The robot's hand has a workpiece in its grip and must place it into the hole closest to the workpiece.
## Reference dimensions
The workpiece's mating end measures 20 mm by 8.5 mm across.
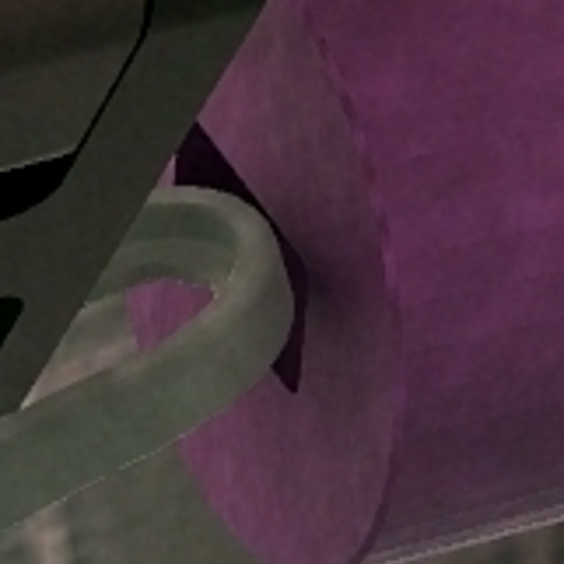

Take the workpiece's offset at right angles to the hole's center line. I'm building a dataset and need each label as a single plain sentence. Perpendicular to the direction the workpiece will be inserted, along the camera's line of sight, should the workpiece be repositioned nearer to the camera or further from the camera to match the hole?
It should be repositioned further from the camera.
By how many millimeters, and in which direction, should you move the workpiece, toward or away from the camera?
9.7 mm away from the camera
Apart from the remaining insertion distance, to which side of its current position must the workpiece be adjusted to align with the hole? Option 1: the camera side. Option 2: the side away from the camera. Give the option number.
2
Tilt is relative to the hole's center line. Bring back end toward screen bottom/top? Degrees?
Toward screen top, 16°
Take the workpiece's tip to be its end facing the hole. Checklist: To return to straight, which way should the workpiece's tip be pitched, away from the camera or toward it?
The tip should be pitched 6° away from the camera.
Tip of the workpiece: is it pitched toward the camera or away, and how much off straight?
Toward, 6°
